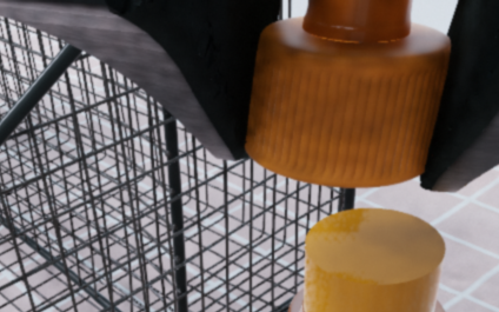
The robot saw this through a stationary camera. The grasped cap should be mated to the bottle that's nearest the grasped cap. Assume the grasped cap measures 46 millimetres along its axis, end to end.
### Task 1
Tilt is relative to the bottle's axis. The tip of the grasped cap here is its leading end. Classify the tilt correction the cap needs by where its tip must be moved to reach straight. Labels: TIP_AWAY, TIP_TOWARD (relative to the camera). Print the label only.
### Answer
TIP_AWAY
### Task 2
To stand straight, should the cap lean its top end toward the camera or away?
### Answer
toward
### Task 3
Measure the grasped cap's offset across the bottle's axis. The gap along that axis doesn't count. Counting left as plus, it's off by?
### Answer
7.8 mm
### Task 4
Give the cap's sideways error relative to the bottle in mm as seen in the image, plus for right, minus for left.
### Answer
-7.8 mm
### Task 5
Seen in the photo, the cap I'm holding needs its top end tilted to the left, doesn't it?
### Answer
Yes
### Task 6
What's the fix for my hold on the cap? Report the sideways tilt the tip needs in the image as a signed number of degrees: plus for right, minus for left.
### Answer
5.7°
